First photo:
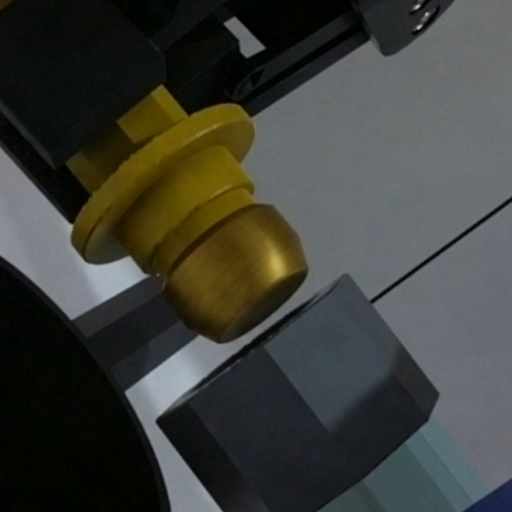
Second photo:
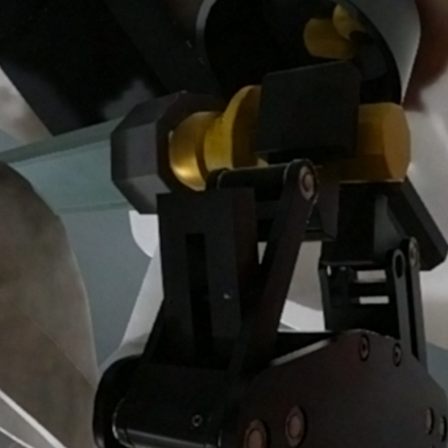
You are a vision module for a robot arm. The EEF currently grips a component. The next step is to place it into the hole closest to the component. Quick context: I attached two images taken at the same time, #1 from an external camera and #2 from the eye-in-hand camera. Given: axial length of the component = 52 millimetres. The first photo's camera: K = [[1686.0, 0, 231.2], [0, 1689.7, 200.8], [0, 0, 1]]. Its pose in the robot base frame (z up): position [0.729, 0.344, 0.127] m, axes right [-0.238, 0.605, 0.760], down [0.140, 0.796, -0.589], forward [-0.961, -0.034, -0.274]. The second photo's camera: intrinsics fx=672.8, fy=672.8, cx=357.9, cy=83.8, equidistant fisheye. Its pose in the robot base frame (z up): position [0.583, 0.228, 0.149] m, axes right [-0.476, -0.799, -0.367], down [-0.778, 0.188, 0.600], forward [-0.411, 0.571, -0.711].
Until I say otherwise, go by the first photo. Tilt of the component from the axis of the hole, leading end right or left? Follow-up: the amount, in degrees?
Right, 2 degrees

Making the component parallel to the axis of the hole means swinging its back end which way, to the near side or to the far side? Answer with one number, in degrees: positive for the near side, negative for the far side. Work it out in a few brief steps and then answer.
If it were straight, the component would be seen about 88° from end-on
It's seen about 101° from end-on
Its back end leans 101 - 88 = 13° to the far side, so its leading end points to the near side
Final answer: 13

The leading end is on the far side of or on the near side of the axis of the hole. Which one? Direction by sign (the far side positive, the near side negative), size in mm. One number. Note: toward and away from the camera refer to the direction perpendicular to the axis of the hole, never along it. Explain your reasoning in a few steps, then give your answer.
The first photo: leading end at x=264, y=307, hole at x=251, y=345
The second photo: leading end at x=188, y=152, hole at x=203, y=151
Let g be the gap along the axis, d the offset away from the first photo's camera, and s the offset to the right in the first photo
s ≈ 4.3 mm
In the first photo it looks 2.8 mm out along the axis: 1.0 g + 0.04 d = 2.8
In the second photo it looks -0.4 mm across the axis (down is positive): 0.62 d + 0.78 s = -0.4
Solving: g = 3.0 mm, d = -6.1 mm
Final answer: -6.1

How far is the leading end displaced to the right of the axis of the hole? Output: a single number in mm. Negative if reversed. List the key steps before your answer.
Leading end at x=264, y=307, hole at x=251, y=345
Gap along the axis ≈ 3.1 mm
Pushed straight in, it lands at x=279, y=326
Its miss has a component of 33.7 px right
Scale that way ≈ 7.9 px/mm
Offset = 33.7 / 7.9 = 4.3 mm
Final answer: 4.3
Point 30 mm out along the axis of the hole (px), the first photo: x=110, y=159
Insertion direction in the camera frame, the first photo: [0.61, 0.80, -0.03]
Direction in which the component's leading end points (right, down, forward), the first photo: [0.62, 0.74, -0.26]
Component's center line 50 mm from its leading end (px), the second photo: x=388, y=142
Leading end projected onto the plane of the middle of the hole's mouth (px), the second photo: x=180, y=154

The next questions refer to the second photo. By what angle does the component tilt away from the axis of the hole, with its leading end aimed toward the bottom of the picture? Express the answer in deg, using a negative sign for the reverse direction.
-6

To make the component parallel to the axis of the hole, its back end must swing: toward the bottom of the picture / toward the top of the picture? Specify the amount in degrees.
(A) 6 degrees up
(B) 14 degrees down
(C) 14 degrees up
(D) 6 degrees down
A
